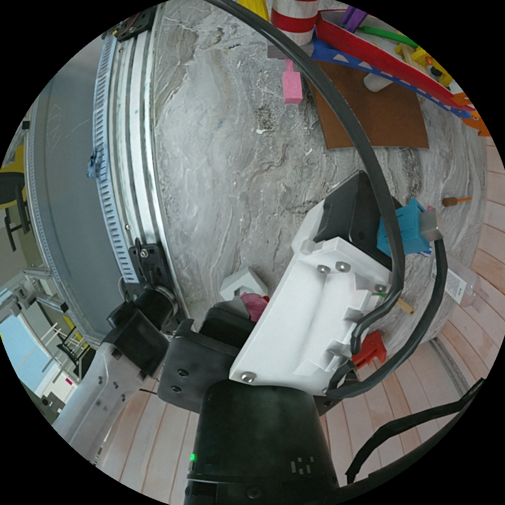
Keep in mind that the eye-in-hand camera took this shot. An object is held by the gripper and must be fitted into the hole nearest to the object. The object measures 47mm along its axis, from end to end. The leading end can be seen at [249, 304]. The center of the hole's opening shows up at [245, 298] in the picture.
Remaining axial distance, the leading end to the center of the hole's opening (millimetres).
Hard to tell at this size: roughly 26 to 51 mm. A closer look would help.
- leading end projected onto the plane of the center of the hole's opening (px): [247, 295]
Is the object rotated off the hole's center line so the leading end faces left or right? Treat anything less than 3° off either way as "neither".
neither
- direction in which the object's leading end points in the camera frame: [-0.13, -0.02, 0.99]
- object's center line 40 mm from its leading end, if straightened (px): [253, 317]
